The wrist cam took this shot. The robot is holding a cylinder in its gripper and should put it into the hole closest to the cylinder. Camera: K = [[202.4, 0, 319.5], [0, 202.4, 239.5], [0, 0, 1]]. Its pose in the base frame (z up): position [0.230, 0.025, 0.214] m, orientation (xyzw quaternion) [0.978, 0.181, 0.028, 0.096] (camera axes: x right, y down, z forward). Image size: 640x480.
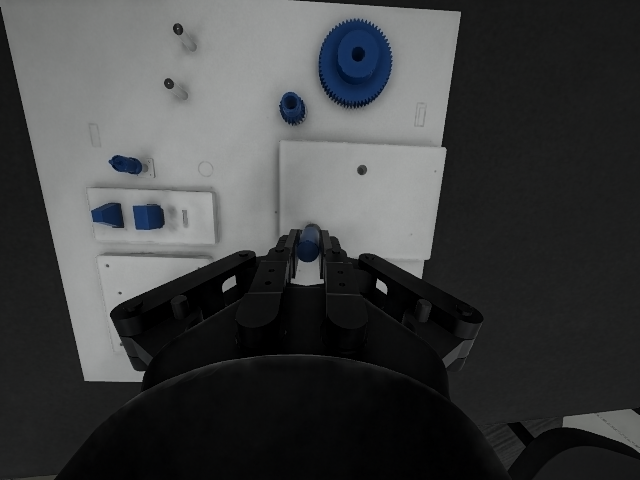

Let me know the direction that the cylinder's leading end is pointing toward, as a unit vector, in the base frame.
[-0.01, 0.06, -1.00]
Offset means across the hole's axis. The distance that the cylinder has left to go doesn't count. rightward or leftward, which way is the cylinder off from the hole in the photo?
leftward
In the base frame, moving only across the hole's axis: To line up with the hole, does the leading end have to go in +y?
yes
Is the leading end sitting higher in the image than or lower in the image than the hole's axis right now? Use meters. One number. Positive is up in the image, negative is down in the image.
-0.0015
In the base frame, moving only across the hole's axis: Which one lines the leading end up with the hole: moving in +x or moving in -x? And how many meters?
+x, 0.0012 m
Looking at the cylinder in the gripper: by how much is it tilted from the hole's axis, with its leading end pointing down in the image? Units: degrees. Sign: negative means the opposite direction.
-3
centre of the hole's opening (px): (312, 232)
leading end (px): (310, 235)
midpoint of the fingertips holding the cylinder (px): (309, 244)
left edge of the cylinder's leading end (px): (301, 235)
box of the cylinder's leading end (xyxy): [301, 226, 318, 243]
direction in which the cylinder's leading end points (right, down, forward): [-0.01, -0.26, 0.97]
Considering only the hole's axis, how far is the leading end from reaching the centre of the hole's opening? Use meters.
Hard to tell from nearly end-on: about 0.0050 to 0.0260 m. A side view would settle it.
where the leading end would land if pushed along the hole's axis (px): (310, 233)
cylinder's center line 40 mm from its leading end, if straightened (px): (308, 244)
